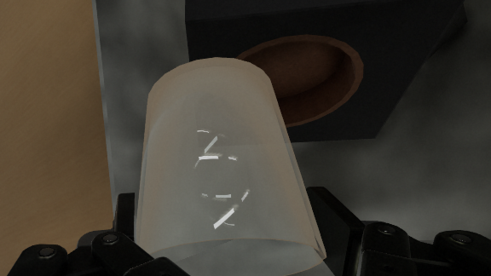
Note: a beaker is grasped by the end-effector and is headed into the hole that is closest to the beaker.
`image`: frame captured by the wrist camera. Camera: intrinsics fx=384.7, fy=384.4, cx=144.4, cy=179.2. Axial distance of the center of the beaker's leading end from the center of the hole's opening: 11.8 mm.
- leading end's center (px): [208, 101]
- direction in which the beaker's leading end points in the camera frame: [-0.01, -0.90, 0.44]
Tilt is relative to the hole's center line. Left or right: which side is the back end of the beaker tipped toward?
Right
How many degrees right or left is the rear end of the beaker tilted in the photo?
3.4° right.
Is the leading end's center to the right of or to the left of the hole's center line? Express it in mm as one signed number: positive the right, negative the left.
-36.4
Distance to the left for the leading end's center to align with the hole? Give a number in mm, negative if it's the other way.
-36.4
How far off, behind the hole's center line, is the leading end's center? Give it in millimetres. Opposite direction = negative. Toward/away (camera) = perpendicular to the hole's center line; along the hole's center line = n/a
-13.3
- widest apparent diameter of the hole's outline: 139 px
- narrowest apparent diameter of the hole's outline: 81 px
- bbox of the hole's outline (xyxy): [219, 40, 355, 125]
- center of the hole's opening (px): [284, 89]
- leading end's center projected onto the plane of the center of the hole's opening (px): [208, 82]
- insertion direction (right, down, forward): [0.05, -0.90, 0.44]
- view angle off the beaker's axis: 53.1°
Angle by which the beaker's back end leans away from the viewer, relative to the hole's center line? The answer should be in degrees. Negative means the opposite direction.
1.0
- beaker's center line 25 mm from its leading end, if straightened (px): [209, 145]
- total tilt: 3.6°
